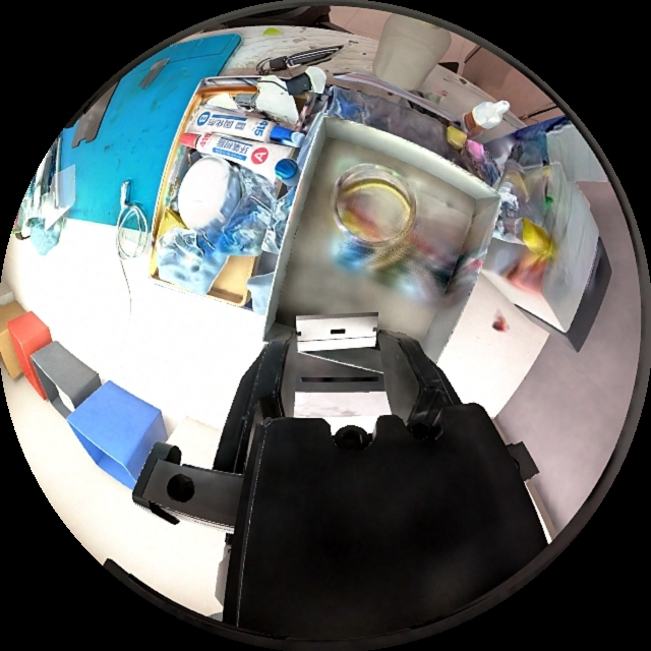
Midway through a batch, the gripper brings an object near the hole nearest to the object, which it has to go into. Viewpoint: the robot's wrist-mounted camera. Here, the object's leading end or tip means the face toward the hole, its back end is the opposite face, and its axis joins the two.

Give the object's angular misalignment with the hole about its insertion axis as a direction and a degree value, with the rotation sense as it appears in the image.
anticlockwise 7 deg

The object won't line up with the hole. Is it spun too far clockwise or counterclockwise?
It's spun 7° too far counterclockwise.

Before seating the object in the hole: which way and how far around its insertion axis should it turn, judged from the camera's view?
clockwise 7°

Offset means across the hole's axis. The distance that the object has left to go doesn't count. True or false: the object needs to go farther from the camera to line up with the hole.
False

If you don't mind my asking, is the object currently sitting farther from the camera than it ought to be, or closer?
farther

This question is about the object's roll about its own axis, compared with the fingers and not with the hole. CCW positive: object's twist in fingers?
+6°

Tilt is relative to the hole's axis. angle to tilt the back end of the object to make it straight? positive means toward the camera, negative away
-5°

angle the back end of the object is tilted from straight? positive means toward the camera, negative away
+5°

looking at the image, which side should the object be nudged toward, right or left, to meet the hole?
right

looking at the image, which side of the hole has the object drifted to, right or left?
left
